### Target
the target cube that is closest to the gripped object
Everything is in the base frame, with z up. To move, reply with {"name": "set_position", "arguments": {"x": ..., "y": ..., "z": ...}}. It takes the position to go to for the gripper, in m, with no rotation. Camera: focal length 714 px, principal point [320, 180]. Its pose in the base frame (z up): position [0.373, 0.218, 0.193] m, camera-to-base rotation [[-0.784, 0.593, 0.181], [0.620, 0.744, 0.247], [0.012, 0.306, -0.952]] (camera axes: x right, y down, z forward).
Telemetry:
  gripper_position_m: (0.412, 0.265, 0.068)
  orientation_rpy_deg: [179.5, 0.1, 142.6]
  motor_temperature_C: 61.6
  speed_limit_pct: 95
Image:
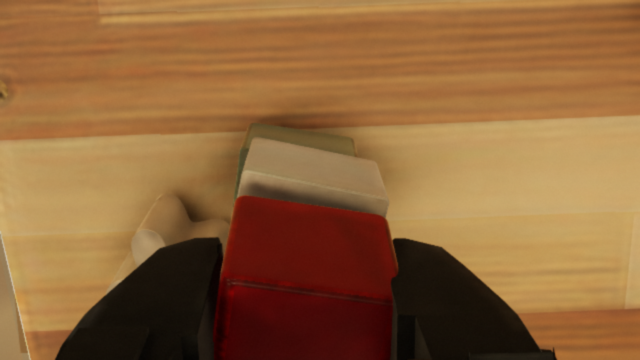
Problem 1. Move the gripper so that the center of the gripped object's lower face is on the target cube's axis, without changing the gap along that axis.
{"name": "set_position", "arguments": {"x": 0.411, "y": 0.264, "z": 0.068}}
